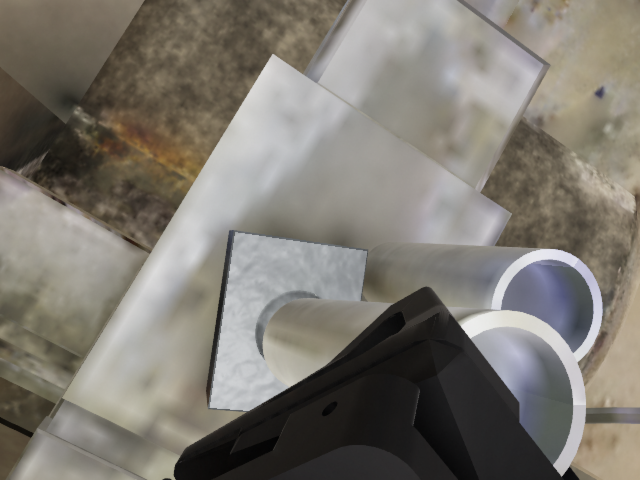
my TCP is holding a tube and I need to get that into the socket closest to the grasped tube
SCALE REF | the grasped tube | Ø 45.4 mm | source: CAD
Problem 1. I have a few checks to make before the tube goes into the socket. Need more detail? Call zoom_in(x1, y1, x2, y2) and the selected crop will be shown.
zoom_in(200, 250, 360, 410)
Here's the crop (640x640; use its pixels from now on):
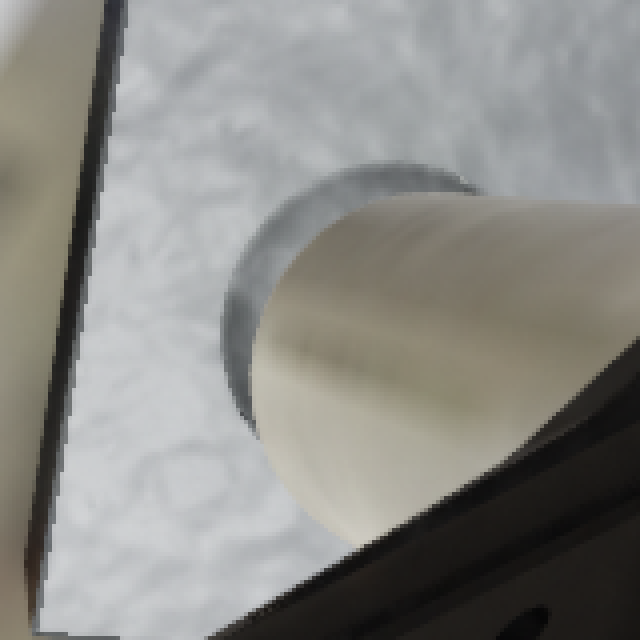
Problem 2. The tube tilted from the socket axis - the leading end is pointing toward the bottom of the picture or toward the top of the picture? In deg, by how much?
5.1° down
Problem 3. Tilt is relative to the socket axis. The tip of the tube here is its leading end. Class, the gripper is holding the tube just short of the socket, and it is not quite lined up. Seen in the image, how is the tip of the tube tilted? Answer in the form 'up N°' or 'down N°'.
down 5.1°
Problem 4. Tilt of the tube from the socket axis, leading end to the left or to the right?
left
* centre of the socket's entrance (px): (388, 328)
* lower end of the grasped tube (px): (427, 373)
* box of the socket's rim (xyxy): [220, 161, 550, 496]
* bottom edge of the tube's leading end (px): (431, 556)
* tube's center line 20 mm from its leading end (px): (475, 388)
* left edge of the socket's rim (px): (220, 335)
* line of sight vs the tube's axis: 17.4°
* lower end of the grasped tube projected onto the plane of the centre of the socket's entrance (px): (386, 333)
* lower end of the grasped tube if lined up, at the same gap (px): (429, 367)
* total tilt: 7.4°
